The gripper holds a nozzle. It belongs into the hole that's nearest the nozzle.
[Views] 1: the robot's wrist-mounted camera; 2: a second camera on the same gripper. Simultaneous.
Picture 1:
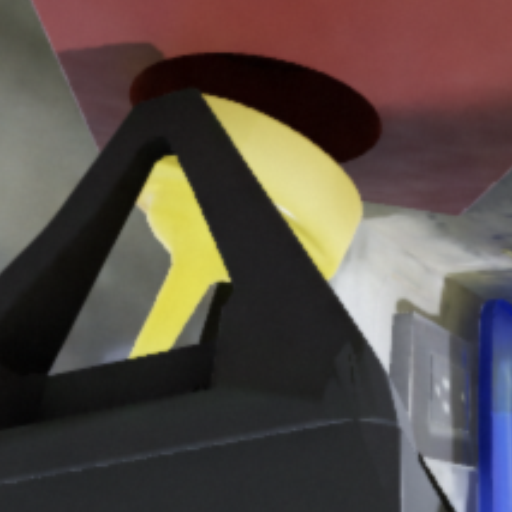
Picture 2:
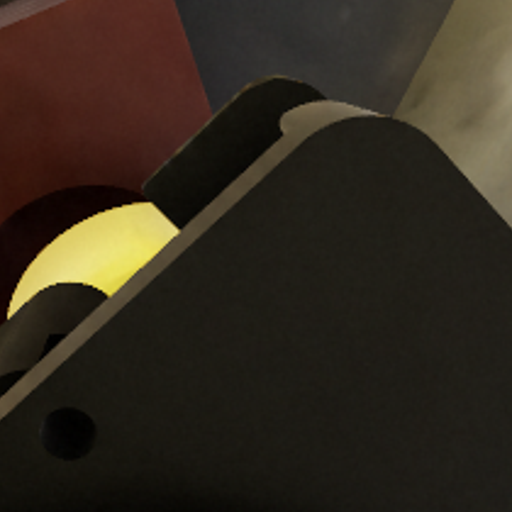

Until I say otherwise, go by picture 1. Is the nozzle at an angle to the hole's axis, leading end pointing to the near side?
no

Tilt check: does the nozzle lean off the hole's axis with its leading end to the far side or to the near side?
far side

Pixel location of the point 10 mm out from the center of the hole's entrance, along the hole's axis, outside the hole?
(247, 158)

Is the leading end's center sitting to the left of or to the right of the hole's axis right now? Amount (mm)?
1 mm right

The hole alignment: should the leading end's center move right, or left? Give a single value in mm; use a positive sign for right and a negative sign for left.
-1

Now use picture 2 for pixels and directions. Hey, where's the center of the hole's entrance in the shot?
(92, 312)

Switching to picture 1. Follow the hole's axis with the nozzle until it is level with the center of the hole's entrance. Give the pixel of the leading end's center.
(256, 133)

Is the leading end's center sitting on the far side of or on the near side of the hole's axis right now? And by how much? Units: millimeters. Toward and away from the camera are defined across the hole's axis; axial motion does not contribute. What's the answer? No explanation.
7 mm to the far side

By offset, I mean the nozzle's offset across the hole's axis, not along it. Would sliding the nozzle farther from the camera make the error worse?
Yes

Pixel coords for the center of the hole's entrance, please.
(253, 120)

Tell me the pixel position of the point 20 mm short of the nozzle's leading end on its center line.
(211, 238)

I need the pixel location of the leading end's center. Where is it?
(250, 167)

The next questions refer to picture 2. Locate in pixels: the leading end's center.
(130, 310)

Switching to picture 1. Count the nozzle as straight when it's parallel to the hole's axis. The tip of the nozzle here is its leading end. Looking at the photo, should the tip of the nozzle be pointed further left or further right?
It should be pointed further left.

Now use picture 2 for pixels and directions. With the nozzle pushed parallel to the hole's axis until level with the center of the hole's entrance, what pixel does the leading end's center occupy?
(118, 294)

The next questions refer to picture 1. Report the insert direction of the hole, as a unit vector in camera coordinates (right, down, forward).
[0.15, -0.88, 0.46]

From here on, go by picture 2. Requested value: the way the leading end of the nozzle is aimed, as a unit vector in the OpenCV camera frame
[-0.37, -0.55, 0.75]

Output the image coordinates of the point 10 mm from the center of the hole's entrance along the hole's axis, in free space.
(104, 331)

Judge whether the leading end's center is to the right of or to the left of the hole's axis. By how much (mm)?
6 mm right

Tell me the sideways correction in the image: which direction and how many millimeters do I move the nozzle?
Left, 6 mm

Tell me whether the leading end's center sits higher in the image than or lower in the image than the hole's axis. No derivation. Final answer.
higher

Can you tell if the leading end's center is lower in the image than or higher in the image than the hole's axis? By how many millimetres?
3 mm higher
